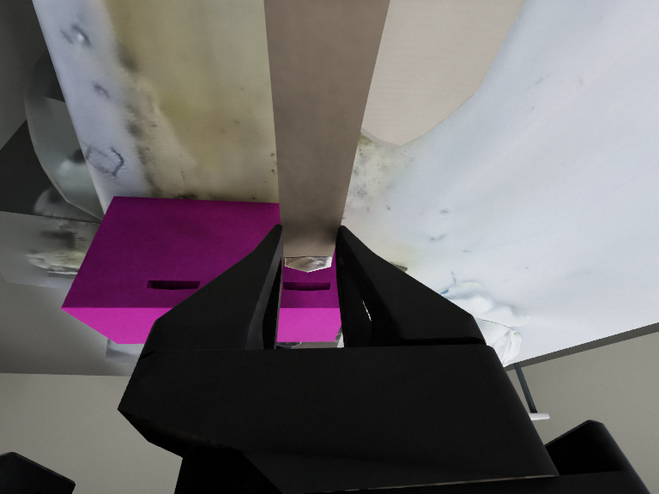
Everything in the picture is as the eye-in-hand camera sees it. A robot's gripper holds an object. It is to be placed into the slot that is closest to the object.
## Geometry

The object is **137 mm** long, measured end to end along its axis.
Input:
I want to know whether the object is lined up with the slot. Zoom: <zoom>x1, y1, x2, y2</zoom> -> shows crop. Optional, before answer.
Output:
<zoom>200, 80, 420, 300</zoom>
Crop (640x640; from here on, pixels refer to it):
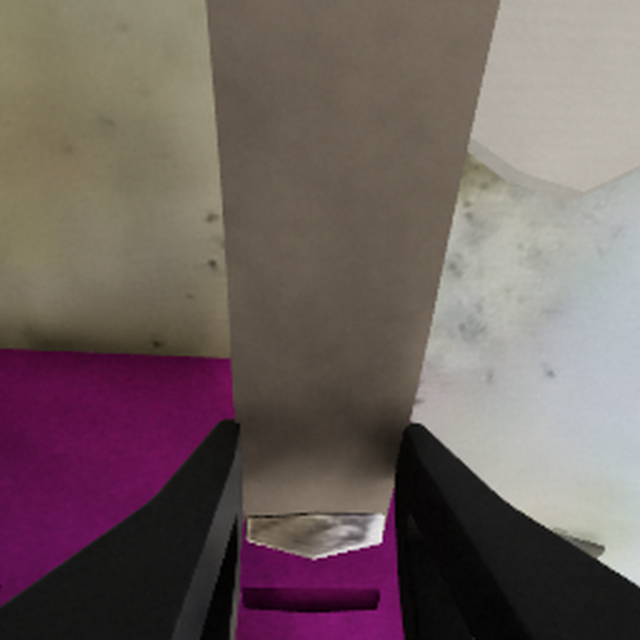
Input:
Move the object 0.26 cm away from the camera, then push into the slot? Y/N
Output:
No. That move goes the wrong way. Tilt the object's tail end 3.1° away from the camera, pivoting on its leading end. Shift the object 0.26 cm towards the camera. Then slide it straight in.
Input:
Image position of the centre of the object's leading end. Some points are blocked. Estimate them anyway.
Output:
(313, 554)
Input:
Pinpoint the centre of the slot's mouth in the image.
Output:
(311, 600)
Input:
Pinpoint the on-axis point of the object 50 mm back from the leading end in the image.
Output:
(325, 394)
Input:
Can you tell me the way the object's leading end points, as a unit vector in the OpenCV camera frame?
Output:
[-0.09, 0.51, 0.86]
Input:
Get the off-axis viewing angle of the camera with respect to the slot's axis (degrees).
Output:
26.4°
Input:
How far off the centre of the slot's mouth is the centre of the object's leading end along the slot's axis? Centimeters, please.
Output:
1.40 cm
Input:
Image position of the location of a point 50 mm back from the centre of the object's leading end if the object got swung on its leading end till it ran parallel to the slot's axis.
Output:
(332, 379)
